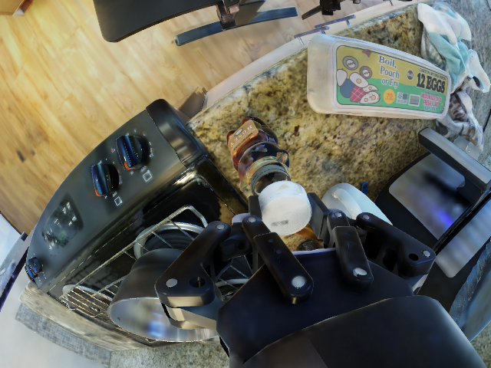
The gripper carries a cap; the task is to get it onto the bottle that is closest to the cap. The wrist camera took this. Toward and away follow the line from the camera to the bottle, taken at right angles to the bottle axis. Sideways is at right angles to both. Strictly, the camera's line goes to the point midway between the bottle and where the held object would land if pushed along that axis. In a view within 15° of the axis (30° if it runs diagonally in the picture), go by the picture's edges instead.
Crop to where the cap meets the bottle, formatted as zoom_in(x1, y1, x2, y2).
zoom_in(220, 150, 320, 250)
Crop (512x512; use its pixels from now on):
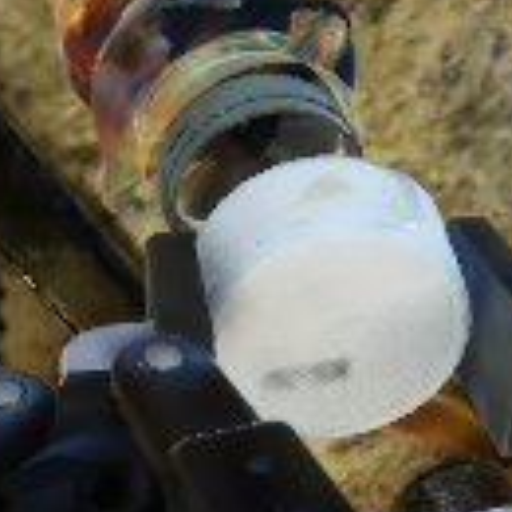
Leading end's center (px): [319, 265]
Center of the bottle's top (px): [271, 198]
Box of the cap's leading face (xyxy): [189, 154, 444, 362]
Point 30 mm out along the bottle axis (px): [324, 313]
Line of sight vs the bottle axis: 36 deg
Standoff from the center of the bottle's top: 11.0 mm
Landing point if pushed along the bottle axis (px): [300, 227]
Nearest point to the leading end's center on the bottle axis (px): [289, 237]
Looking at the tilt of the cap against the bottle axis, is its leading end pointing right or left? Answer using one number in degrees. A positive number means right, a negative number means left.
7
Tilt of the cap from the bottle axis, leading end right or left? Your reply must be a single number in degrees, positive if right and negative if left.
7
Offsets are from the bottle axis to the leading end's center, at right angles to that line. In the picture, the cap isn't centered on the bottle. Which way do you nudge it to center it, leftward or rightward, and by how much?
Leftward, 2.3 mm
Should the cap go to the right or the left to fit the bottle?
It should go to the left.
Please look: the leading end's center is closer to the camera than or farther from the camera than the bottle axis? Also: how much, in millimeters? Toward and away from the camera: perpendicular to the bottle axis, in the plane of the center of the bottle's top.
Farther, 7.7 mm
